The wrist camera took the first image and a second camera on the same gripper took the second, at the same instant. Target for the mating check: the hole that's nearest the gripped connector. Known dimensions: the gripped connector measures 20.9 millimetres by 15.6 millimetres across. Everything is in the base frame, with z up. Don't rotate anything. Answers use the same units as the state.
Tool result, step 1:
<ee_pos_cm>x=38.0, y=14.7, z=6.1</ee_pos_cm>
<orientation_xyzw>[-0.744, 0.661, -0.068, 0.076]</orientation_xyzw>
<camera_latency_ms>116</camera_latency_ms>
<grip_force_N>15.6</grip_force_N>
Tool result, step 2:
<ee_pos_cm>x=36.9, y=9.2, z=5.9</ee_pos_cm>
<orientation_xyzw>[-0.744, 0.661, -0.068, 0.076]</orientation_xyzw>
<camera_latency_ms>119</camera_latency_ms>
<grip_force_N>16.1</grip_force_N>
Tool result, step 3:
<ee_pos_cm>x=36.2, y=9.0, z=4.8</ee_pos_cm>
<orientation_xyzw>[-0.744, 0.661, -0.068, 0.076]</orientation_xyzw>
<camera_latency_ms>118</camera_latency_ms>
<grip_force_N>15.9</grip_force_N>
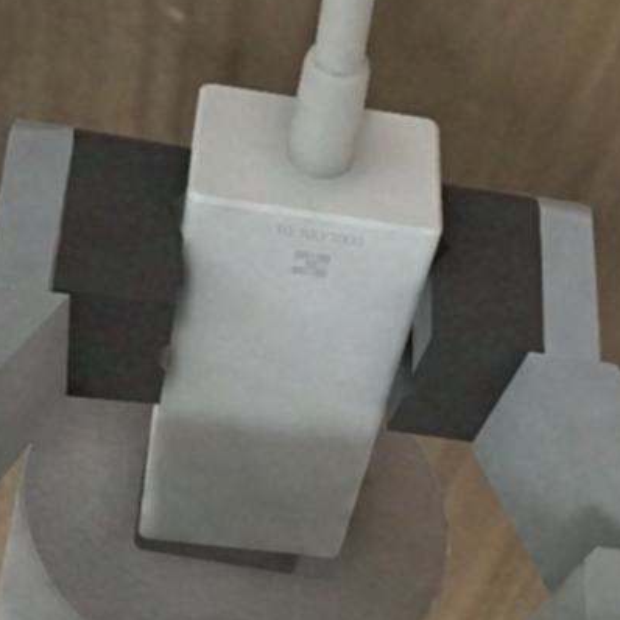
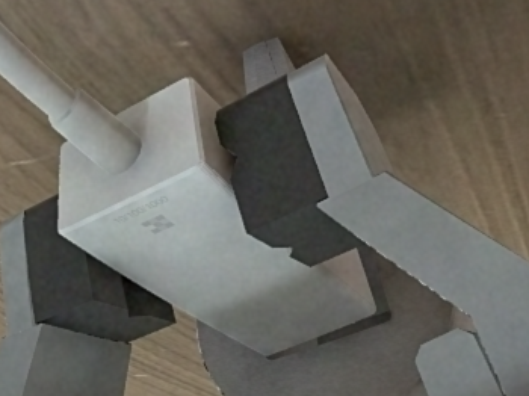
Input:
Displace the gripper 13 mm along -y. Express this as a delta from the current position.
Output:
x=0.0, y=-1.3, z=0.0
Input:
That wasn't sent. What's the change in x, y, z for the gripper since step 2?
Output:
x=-0.7, y=-0.2, z=-1.1
